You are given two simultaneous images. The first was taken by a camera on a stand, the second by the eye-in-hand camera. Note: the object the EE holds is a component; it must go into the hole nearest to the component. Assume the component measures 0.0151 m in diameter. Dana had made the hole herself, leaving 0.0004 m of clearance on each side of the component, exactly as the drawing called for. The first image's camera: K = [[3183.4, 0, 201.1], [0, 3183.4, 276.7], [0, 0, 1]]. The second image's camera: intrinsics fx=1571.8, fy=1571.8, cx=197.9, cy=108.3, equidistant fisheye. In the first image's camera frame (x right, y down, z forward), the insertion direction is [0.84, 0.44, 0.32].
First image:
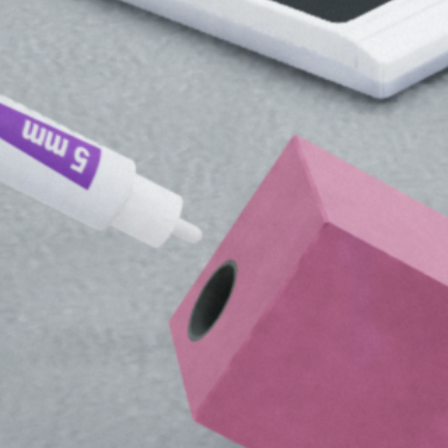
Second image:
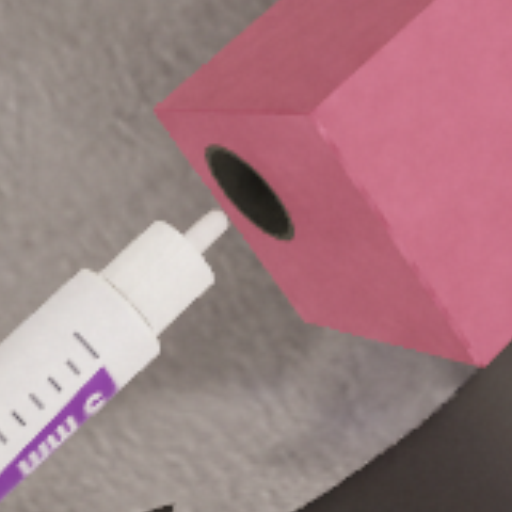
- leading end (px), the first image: [200, 238]
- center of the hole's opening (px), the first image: [212, 300]
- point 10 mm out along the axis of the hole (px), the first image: [169, 278]
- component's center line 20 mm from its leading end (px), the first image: [114, 195]
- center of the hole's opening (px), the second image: [249, 193]
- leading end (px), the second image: [224, 214]
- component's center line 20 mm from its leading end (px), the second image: [119, 312]
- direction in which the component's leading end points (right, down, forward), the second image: [0.70, -0.64, 0.31]
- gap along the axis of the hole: 8.0 mm
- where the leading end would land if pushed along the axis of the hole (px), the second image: [265, 177]
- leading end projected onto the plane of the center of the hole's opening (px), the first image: [234, 256]

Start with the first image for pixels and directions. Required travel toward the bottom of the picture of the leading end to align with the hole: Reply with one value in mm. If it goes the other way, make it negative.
+9.8

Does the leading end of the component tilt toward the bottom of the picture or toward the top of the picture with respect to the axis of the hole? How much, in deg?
1 degree up

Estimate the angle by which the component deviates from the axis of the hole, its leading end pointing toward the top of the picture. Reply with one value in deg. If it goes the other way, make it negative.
+1

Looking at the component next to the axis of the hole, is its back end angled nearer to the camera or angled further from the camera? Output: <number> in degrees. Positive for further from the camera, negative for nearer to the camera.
-1

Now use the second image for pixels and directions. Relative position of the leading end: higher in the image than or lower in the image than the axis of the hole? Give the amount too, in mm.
0.2 mm higher

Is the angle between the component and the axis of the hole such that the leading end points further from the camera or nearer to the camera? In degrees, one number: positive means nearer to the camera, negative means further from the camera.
+1
